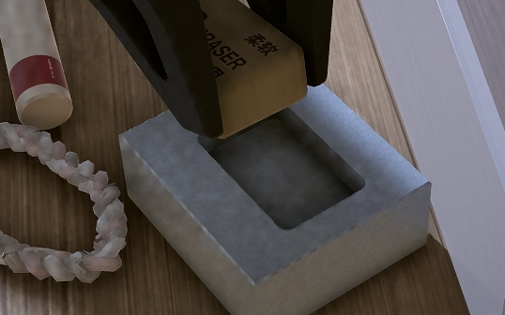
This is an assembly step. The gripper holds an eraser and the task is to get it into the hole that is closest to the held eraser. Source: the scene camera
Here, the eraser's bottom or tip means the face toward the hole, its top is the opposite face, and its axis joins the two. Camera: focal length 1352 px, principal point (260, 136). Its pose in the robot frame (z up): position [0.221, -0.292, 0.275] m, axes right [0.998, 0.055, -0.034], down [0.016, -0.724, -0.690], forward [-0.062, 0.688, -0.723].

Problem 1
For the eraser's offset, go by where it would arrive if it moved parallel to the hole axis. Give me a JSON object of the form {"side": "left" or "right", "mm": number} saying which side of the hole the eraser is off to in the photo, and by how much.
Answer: {"side": "left", "mm": 13.3}
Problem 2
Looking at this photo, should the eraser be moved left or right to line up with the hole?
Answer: It should be moved right.
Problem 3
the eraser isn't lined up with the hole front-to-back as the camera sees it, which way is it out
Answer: forward, toward the camera
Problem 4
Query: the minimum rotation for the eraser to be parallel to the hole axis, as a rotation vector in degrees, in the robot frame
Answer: [7, 5, 0]
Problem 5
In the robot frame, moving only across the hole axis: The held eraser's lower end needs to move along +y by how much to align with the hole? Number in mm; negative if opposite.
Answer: 9.0
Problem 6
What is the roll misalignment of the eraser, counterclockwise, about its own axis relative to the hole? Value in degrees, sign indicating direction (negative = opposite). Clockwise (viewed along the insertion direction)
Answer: -1
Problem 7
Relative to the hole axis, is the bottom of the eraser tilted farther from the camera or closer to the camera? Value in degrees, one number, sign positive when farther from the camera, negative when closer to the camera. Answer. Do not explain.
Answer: -7
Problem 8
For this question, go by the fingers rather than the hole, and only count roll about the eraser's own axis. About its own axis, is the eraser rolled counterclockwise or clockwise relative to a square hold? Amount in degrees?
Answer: 1° clockwise
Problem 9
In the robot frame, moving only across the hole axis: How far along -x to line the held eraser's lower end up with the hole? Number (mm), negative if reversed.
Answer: -12.5
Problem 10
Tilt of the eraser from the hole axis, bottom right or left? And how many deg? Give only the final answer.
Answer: 4° right
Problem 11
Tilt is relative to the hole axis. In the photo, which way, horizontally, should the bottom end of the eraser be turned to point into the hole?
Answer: Left
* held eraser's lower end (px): (219, 81)
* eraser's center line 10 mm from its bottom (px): (213, 46)
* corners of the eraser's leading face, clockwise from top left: (132, 66), (220, 25), (312, 97), (219, 144)
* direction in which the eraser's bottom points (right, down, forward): [0.11, 0.77, 0.63]
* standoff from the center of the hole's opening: 36.3 mm
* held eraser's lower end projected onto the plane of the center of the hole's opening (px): (227, 186)
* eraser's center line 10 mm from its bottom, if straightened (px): (217, 49)
